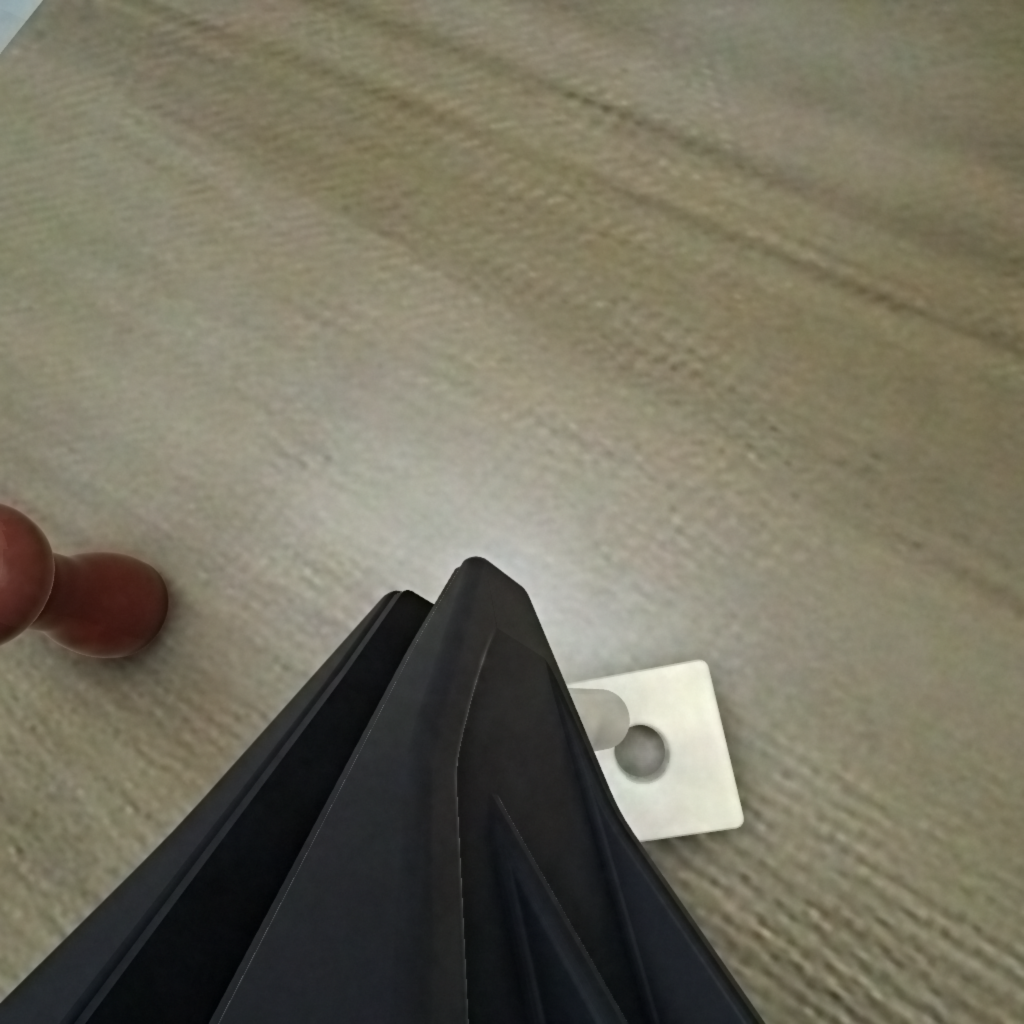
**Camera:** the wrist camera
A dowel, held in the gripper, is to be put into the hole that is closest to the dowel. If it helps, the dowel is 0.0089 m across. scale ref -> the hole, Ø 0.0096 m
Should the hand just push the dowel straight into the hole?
No. Swing the dowel's rear end 17 deg right, pivoting on its leading end. Shift the dowel 0.006 m right and 0.006 m down in the image. Then guide it straight in.
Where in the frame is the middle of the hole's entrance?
(641, 753)
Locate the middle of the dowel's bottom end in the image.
(602, 719)
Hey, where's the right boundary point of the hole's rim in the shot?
(671, 753)
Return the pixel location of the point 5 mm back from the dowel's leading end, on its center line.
(591, 719)
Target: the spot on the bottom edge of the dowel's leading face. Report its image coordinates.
(603, 749)
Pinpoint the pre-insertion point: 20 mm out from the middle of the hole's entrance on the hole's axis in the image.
(646, 758)
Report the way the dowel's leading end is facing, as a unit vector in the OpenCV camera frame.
[0.40, 0.21, 0.89]
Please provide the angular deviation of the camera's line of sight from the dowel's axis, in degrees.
18
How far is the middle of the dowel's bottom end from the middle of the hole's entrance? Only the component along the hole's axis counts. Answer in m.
Hard to tell when looking along the axis: about 0.014 to 0.030 m. A look from the side would help.
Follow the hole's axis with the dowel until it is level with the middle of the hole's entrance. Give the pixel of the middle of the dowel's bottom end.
(604, 719)
